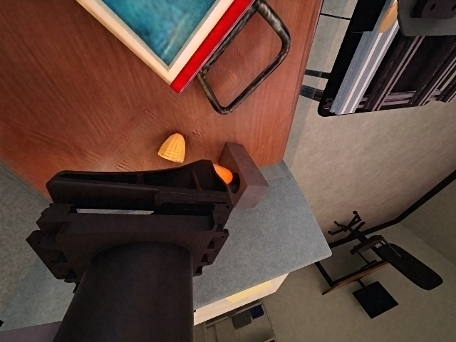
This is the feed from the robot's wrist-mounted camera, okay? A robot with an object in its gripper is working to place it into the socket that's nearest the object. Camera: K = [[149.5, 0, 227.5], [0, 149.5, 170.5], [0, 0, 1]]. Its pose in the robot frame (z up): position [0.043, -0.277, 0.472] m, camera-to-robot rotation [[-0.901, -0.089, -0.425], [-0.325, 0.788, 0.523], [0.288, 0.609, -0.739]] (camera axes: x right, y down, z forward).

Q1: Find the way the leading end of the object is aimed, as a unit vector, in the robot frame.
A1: [-1.00, -0.01, -0.06]
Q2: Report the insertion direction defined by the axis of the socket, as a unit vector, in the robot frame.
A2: [-1.00, 0.00, 0.00]
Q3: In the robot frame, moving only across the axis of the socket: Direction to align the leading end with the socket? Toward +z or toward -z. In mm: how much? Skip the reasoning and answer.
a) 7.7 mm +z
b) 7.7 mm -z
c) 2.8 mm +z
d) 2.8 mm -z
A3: a
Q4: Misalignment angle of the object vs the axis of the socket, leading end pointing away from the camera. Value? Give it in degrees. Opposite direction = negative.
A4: 2
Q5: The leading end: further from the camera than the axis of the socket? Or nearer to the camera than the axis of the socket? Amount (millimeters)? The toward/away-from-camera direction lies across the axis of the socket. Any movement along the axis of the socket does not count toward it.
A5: Hard to tell from this view: somewhere between 4.0 mm nearer and 8.0 mm further. A closer look or another angle would help.
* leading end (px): [231, 176]
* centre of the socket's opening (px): [234, 182]
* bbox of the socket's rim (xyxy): [229, 172, 239, 193]
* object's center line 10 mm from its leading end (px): [225, 176]
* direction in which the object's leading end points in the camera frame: [0.89, 0.04, 0.46]
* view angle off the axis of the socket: 62°
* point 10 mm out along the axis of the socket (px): [227, 182]
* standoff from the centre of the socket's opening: 2.7 mm
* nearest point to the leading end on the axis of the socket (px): [232, 182]
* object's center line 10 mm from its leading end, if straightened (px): [225, 176]
